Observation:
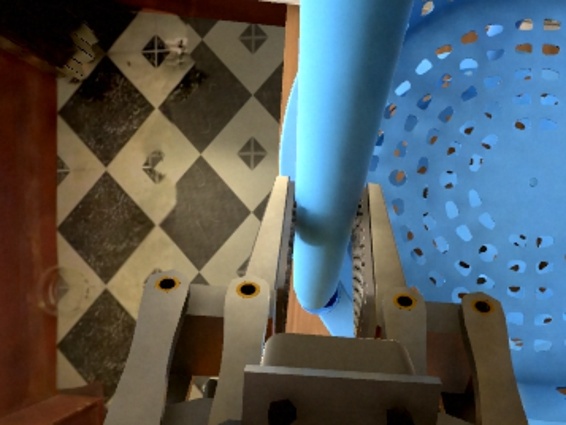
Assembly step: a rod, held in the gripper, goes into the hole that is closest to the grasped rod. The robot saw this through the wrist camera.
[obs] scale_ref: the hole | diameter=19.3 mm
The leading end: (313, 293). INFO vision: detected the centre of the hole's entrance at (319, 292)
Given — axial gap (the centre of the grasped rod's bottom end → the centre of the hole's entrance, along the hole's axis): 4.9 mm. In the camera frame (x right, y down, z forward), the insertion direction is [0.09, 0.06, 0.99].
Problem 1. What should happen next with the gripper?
Tilt the rod's tail end 9 deg left and 20 deg down in the image, pivoting on its leading end. Move the rod 2 mm right. Then push it straight in.
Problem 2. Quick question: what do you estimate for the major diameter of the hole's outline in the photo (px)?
38 px
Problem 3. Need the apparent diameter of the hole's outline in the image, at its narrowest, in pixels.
37 px
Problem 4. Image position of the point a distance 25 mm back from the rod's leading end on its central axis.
(315, 278)
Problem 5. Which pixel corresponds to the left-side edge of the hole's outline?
(300, 292)
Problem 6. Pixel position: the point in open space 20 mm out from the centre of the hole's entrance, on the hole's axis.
(314, 294)
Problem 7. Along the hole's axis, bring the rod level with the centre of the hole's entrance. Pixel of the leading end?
(314, 293)
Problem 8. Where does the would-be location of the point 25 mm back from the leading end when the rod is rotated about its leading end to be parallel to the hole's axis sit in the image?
(307, 296)
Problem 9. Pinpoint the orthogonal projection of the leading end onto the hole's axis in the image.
(318, 293)
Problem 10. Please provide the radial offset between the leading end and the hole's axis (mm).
2 mm
